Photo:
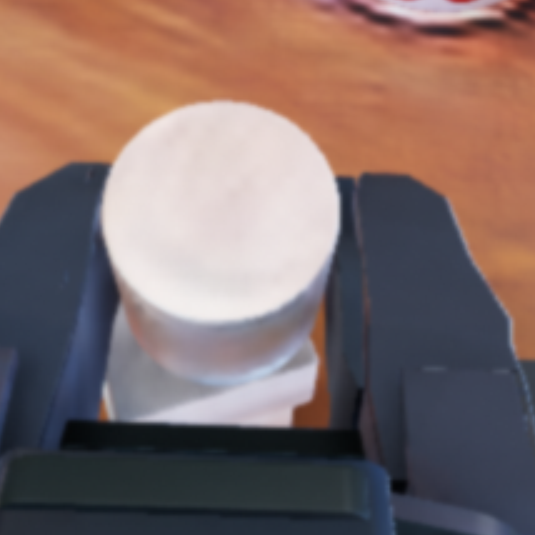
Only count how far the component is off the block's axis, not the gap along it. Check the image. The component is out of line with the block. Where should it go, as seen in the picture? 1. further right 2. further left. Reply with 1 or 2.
2
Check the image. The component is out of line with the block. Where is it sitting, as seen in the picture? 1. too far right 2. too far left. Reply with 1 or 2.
1
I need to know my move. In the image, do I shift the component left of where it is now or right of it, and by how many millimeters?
Left of it, 4.5 mm
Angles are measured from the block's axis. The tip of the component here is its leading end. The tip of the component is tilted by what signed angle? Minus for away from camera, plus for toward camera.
-8.6°
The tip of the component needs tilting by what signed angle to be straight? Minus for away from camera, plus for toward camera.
+8.6°
